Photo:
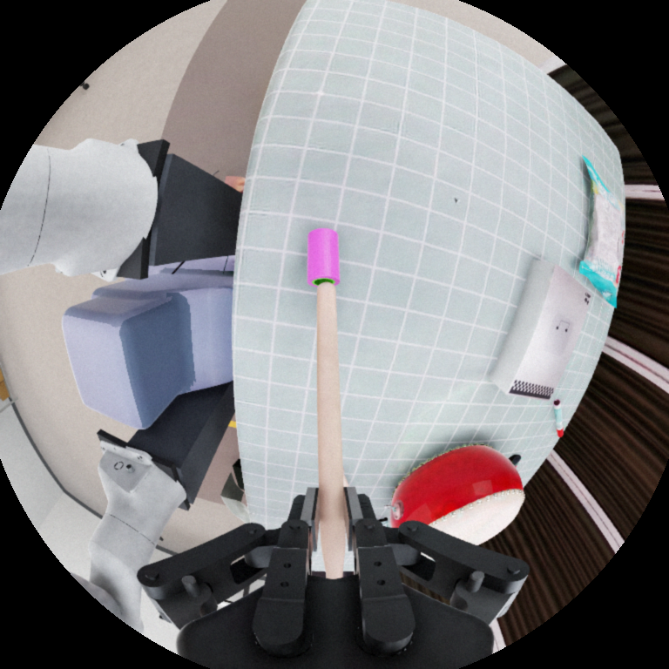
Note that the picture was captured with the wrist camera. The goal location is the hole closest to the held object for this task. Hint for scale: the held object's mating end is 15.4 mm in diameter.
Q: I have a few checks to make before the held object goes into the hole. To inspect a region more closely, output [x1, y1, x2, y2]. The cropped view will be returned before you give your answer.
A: [280, 260, 380, 360]
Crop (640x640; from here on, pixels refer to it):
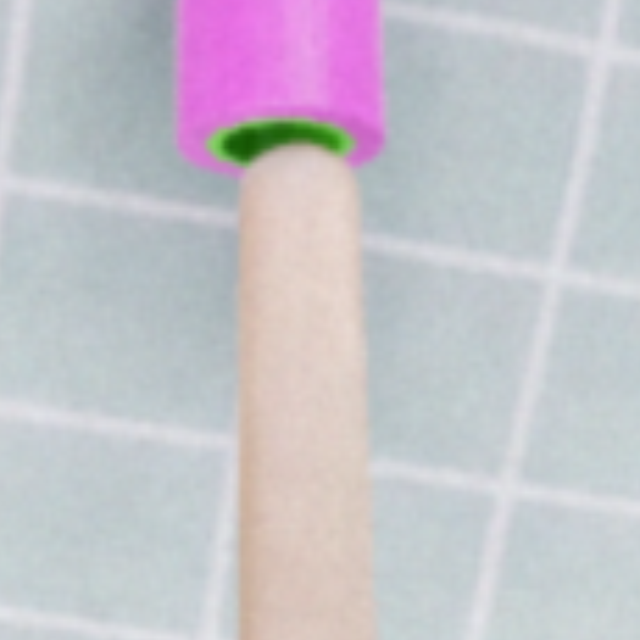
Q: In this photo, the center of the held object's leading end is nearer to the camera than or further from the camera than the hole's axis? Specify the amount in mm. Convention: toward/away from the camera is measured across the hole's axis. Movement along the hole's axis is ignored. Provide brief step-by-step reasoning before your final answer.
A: Leading end at (298, 169), hole at (281, 144)
Gap along the axis ≈ 4.1 mm
Pushed straight in, it lands at (297, 140)
Its miss has a component of 4.5 px nearer to the camera
Scale that way ≈ 2.66 px/mm
Offset = 4.5 / 2.66 = 1.7 mm
Answer: nearer, 1.7 mm
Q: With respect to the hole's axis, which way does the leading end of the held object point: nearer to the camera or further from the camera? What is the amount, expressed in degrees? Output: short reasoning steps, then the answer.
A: If it were straight, the held object would be seen about 70° from end-on
It's seen about 50° from end-on
Its tail end leans 70 - 50 = 20° nearer to the camera, so its leading end points further from the camera
Answer: further, 20°
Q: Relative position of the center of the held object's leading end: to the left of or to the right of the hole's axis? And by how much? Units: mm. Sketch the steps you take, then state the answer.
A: Leading end at (298, 169), hole at (281, 144)
Gap along the axis ≈ 4.1 mm
Pushed straight in, it lands at (297, 140)
Its miss has a component of 16.6 px to the right
Scale that way ≈ 7.6 px/mm
Offset = 16.6 / 7.6 = 2.2 mm
Answer: right, 2.2 mm
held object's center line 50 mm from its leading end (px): (305, 508)
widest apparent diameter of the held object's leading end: 102 px
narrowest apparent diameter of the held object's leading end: 65 px
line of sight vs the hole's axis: 69°
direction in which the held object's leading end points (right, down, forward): [-0.03, -0.88, 0.48]
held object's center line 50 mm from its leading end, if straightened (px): (307, 552)
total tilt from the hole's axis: 20°
